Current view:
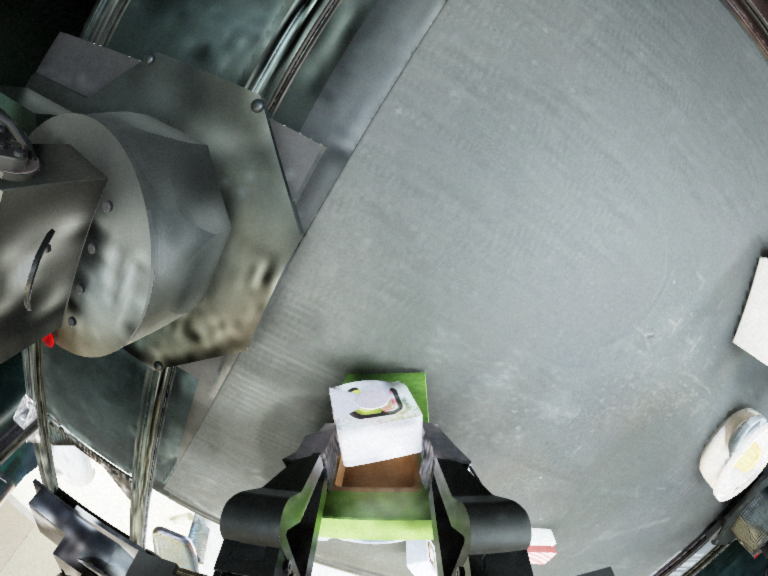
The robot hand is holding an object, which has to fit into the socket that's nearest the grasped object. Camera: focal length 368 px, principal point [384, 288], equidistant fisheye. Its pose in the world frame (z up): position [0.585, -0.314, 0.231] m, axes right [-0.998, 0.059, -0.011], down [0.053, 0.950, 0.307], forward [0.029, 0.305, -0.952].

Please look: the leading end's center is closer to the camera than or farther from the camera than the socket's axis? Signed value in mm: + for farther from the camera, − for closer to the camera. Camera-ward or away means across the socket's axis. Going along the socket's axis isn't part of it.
0.1
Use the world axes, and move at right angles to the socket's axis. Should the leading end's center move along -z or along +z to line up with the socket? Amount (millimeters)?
0.2 mm +z
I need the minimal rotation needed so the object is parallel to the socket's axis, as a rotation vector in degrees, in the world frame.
[0, 0, 0]
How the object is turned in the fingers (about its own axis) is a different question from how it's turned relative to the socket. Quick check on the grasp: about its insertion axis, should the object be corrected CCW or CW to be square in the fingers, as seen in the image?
CW
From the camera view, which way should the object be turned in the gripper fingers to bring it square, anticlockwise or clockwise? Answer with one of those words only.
clockwise
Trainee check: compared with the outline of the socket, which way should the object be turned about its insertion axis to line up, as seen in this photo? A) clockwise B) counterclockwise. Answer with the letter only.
A
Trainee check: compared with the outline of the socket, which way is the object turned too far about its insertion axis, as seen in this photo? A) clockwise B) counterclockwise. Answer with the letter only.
B
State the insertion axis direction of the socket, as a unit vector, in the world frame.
[0.00, 1.00, 0.00]
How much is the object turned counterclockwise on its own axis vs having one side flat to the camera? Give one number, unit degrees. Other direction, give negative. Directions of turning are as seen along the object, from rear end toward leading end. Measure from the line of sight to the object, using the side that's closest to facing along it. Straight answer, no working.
9
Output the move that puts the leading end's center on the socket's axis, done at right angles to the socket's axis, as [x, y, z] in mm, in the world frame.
[0.2, 0.0, 0.2]
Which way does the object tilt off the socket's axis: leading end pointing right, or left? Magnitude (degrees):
0°
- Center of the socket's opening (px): [377, 459]
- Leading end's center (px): [375, 435]
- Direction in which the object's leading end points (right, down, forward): [0.06, 0.95, 0.30]
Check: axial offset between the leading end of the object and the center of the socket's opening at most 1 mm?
No
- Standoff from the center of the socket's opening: 16.7 mm
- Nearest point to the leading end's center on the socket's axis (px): [374, 435]
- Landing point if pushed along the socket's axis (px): [377, 458]
